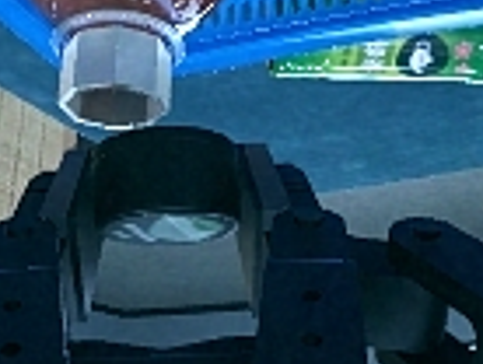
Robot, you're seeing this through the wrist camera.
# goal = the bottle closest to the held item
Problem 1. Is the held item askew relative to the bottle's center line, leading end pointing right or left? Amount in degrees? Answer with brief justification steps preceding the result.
Leading end at [164, 152]
10 mm back along its center line: [166, 198]
If it were straight, that would be at [163, 197]
The difference has a component of 3.2 px right
At about 4.84 px/mm, that's 3.2 / 4.84 = 0.7 mm
Its rear end leans asin(0.7 / 10) = 4° that way, so its leading end points left
Final answer: left, 4 degrees
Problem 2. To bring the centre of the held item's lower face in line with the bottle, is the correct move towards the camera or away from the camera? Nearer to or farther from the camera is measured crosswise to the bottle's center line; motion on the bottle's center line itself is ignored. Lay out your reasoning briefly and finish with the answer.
Leading end at [164, 152], bottle at [113, 107]
Gap along the axis ≈ 12.9 mm
Pushed straight on, it lands at [166, 97]
Its miss has a component of 12.9 px towards the camera
Scale that way ≈ 1.93 px/mm
Offset = 12.9 / 1.93 = 6.7 mm
Final answer: away
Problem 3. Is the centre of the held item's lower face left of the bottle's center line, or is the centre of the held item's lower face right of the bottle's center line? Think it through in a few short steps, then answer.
Leading end at [164, 152], bottle at [113, 107]
Gap along the axis ≈ 12.9 mm
Pushed straight on, it lands at [166, 97]
Its miss has a component of 52.7 px right
Scale that way ≈ 4.49 px/mm
Offset = 52.7 / 4.49 = 11.7 mm
Final answer: right
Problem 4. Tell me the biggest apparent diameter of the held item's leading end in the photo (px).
145 px
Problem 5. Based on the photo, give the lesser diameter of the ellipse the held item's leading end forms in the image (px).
52 px
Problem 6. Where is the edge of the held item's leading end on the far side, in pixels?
[161, 176]
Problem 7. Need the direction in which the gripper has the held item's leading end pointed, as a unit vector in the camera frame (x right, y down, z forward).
[-0.05, -0.93, 0.36]
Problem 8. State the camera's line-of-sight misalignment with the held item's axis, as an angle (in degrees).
69 degrees
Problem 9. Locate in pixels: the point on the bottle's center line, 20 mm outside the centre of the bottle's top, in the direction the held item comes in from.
[108, 191]
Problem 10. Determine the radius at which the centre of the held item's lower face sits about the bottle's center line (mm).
13.5 mm
